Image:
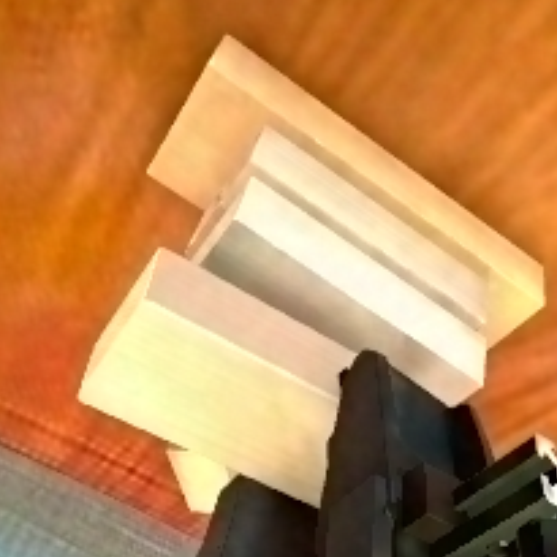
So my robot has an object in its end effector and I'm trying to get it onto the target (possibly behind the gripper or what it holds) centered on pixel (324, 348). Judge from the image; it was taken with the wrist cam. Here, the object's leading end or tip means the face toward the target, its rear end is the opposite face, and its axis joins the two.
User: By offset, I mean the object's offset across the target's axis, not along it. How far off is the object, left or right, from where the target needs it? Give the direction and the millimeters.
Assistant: 10.0 mm left

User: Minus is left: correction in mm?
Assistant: 10.0 mm

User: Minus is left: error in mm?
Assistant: -10.0 mm

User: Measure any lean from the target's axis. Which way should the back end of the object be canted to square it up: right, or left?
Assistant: It should be canted left.
